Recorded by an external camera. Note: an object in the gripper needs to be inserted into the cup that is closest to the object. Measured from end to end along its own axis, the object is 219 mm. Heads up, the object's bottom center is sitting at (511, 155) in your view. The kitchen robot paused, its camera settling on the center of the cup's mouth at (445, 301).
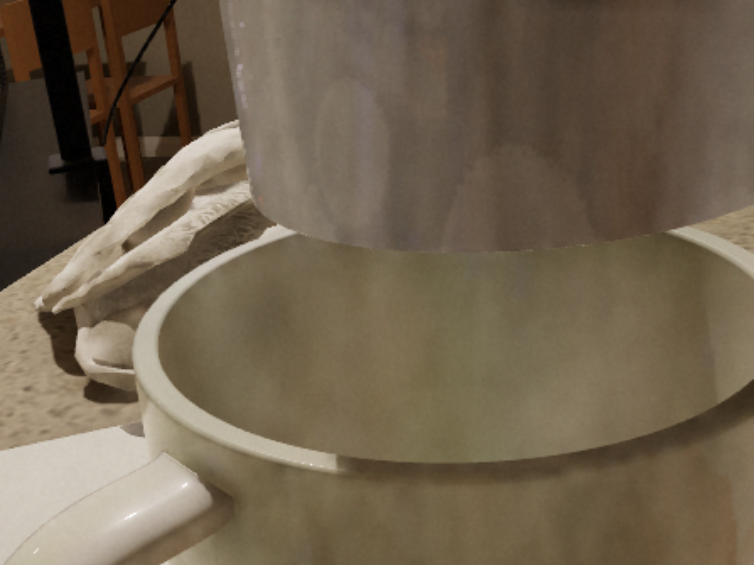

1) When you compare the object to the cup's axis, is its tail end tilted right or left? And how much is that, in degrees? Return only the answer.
Left, 1°
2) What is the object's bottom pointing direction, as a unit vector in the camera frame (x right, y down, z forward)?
[0.16, 0.87, 0.47]
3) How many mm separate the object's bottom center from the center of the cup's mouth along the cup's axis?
22 mm
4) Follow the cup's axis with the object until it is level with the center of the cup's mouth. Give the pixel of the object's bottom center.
(509, 307)
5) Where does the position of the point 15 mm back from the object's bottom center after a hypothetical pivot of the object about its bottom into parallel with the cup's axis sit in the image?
(513, 35)
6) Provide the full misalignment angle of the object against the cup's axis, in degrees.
1°
